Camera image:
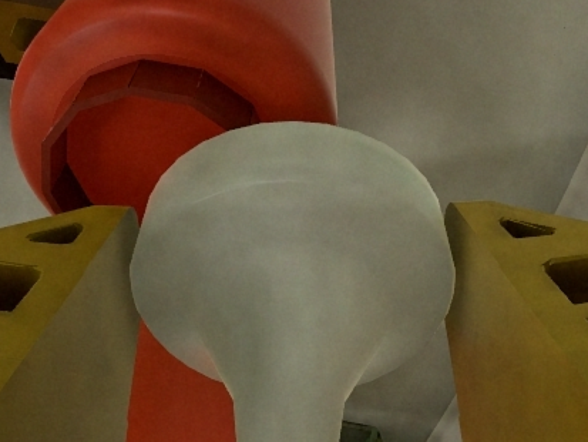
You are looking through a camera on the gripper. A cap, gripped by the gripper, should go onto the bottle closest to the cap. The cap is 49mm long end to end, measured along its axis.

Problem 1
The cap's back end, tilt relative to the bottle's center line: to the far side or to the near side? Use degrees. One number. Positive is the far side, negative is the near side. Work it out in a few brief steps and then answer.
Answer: Leading end at [293, 239]
30 mm back along its center line: [288, 417]
If it were straight, that would be at [287, 413]
The difference has a component of 3.6 px to the far side
At about 5.52 px/mm, that's 3.6 / 5.52 = 0.7 mm
Its back end leans asin(0.7 / 30) = 1° that way, so its leading end points to the near side
=> 1

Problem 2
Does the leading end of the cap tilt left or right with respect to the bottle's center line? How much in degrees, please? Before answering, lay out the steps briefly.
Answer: Leading end at [293, 239]
30 mm back along its center line: [288, 417]
If it were straight, that would be at [287, 413]
The difference has a component of 1.8 px right
At about 9.6 px/mm, that's 1.8 / 9.6 = 0.2 mm
Its back end leans asin(0.2 / 30) = 0° that way
=> 0°

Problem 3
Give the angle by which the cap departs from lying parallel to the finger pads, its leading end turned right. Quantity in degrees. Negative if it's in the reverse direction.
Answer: 2

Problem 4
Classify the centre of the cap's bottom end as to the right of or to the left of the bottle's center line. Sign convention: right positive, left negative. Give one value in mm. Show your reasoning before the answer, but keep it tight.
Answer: Leading end at [293, 239], bottle at [152, 191]
Gap along the axis ≈ 7.4 mm
Pushed straight on, it lands at [294, 207]
Its miss has a component of 142.8 px right
Scale that way ≈ 7.01 px/mm
Offset = 142.8 / 7.01 = 20.4 mm
=> 20.4

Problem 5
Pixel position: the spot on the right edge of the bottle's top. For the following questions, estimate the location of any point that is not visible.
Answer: [271, 212]

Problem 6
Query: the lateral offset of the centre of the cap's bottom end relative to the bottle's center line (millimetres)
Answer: 20.4 mm

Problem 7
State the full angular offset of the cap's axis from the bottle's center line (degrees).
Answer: 1°
